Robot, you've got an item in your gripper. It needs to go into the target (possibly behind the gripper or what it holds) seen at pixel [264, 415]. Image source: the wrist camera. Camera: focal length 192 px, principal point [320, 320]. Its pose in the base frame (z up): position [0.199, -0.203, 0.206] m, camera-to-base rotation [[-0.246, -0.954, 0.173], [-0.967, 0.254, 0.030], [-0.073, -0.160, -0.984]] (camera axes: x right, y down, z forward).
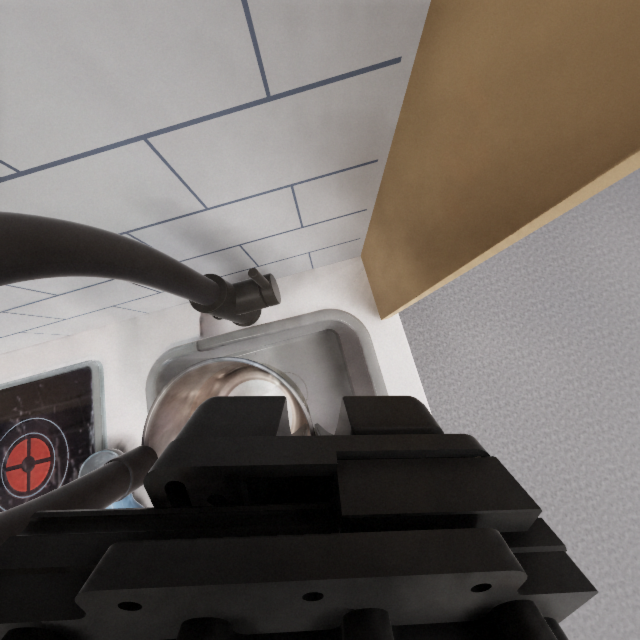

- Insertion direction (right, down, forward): [0.07, 0.16, 0.98]
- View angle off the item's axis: 30.7 degrees
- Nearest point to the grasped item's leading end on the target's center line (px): [257, 422]

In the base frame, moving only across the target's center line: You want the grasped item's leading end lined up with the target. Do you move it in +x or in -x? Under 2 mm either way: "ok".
-x
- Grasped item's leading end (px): [257, 416]

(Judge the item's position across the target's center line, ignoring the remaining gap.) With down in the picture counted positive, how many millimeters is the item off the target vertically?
-5.3 mm

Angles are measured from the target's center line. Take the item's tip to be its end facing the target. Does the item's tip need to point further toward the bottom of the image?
Yes

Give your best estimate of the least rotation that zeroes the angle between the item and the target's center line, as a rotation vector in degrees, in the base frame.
[2, 4, 0]
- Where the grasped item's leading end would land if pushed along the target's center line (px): [264, 410]

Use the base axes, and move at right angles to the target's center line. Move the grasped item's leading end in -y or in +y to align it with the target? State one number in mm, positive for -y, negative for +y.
-0.6
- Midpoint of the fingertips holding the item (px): [310, 428]

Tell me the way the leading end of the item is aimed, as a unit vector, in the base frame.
[0.08, -0.04, -1.00]
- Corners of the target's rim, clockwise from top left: [150, 362], [352, 309], [402, 480], [166, 535]

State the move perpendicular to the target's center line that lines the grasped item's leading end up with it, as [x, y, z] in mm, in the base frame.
[-5.3, 0.6, 0.0]
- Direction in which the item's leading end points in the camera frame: [0.09, 0.08, 0.99]
